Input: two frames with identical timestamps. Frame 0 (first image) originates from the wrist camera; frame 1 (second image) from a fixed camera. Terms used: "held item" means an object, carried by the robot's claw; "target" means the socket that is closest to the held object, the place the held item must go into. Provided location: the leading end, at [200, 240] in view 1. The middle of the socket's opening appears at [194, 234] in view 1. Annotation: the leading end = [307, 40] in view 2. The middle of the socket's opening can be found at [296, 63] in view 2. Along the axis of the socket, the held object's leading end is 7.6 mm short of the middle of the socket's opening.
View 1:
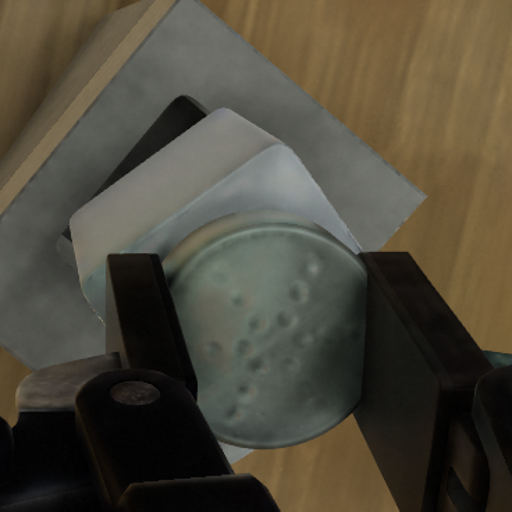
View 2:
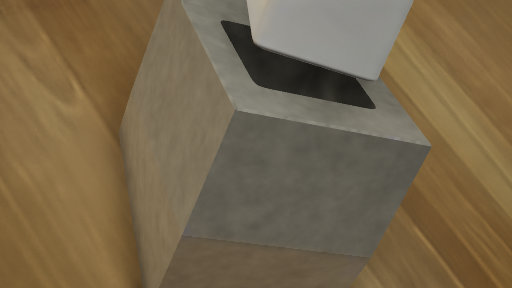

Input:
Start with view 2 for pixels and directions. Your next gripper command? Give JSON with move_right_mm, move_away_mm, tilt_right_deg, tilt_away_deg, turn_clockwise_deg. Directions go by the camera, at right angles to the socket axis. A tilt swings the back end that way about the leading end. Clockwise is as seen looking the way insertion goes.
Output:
{"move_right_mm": -0.2, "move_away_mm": 0.2, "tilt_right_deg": 1, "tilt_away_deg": 0, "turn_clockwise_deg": -14}
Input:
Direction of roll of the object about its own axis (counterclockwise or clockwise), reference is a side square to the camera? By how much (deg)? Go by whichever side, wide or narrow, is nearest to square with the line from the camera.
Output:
Counterclockwise, 14.9°
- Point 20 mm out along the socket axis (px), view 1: [209, 254]
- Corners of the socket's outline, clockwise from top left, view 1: [182, 88], [339, 220], [205, 373], [49, 248]
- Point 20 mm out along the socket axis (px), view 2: [324, 0]
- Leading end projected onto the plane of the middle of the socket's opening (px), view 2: [297, 64]
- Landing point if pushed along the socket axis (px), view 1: [195, 232]
